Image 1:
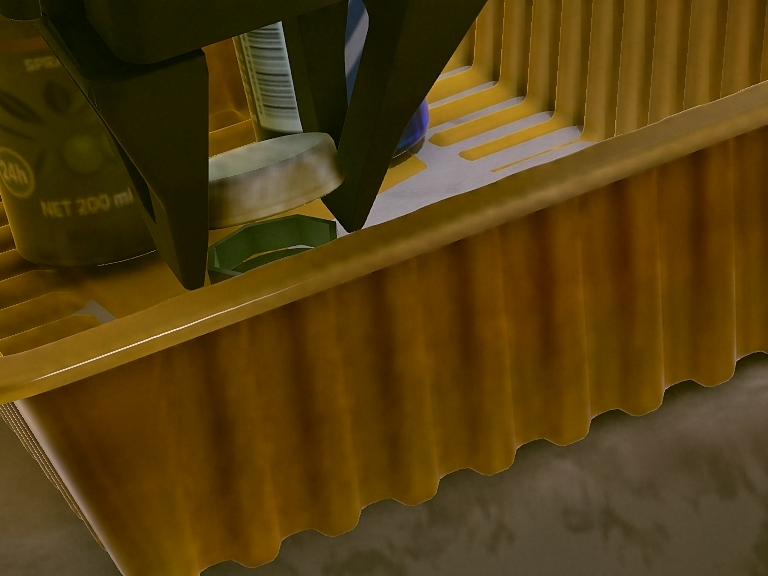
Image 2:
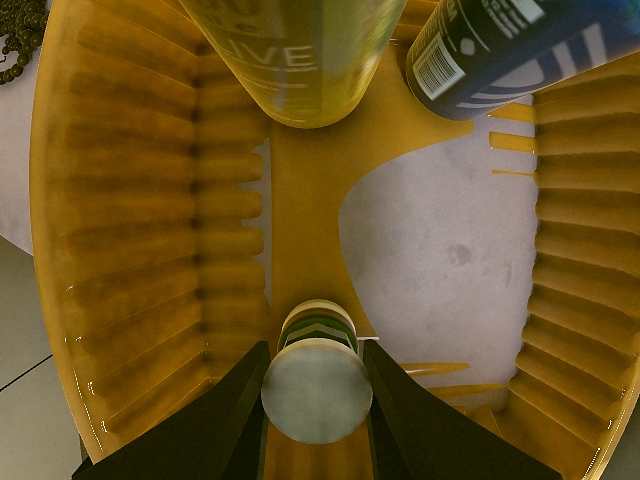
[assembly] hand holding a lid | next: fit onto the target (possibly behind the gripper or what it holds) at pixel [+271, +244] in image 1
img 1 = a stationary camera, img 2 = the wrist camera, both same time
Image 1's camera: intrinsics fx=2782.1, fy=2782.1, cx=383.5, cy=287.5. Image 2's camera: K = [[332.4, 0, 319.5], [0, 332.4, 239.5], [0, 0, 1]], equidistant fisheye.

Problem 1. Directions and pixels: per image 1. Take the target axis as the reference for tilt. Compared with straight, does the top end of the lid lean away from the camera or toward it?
away

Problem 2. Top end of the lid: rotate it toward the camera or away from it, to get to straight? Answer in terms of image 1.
Toward

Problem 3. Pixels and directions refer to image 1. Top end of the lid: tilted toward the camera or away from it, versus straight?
Away

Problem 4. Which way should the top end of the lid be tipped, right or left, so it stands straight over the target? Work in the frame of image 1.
It should be tipped right.

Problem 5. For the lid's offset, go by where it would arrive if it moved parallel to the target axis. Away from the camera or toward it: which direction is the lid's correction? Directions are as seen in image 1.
Away from the camera.

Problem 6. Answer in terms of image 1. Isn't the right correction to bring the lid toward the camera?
No
